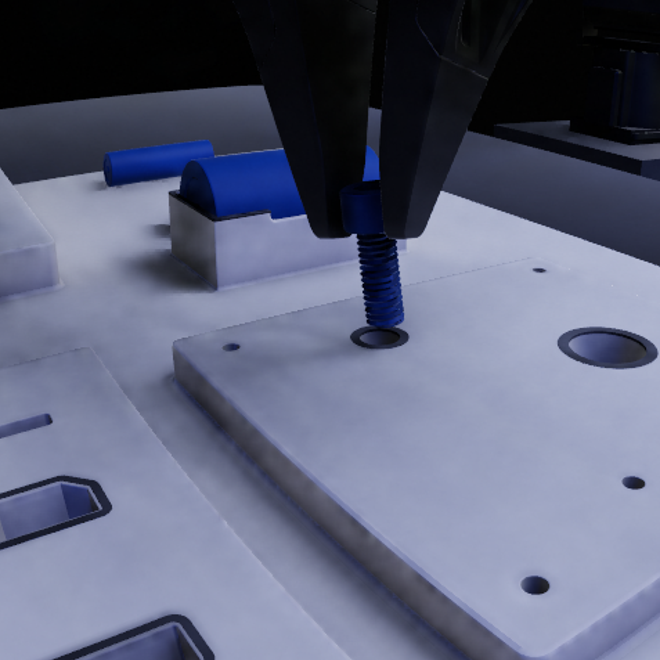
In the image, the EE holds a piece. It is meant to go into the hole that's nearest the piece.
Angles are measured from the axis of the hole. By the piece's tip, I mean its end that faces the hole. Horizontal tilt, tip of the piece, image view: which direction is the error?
Right
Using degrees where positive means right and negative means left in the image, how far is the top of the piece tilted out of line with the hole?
-7°
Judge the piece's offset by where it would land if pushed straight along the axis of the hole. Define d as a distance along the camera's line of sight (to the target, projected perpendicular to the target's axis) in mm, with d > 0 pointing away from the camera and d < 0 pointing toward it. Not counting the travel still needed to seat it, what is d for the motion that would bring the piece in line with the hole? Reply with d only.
3.5
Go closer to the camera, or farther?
Farther.
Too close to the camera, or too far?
Too close.
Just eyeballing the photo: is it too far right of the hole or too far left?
It's too far right.
